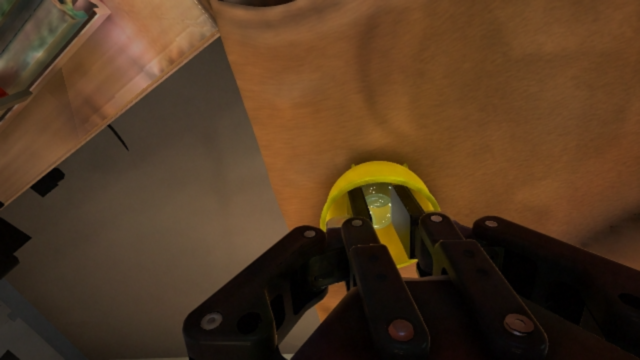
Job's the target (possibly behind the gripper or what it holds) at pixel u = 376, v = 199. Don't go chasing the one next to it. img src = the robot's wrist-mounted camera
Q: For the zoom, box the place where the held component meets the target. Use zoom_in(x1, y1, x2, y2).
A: zoom_in(330, 150, 430, 250)
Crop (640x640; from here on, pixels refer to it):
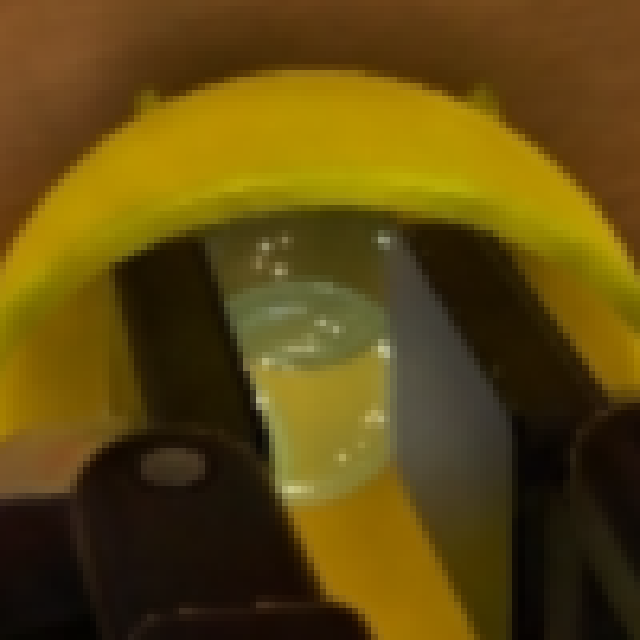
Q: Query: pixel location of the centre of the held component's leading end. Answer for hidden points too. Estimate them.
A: (287, 380)
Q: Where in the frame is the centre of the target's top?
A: (298, 314)
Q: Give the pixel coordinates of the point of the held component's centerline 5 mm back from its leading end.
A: (299, 408)
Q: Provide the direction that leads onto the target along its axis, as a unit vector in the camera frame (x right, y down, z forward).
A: [0.08, -0.53, 0.84]
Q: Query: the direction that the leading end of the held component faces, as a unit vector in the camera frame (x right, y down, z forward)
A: [-0.03, -0.36, 0.93]
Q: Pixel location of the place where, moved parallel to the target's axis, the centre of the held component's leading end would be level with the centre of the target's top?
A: (283, 341)
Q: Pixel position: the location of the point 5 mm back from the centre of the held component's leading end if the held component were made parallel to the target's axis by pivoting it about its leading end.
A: (290, 417)
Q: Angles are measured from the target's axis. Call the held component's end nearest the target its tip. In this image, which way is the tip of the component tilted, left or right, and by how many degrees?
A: Left, 8 degrees
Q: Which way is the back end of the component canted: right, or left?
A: It's canted right.
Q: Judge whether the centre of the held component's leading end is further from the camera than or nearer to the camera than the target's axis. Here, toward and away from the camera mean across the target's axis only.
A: Further
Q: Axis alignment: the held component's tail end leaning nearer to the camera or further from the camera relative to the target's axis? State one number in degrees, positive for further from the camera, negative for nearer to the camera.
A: -10
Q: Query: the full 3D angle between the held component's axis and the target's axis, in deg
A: 13 degrees
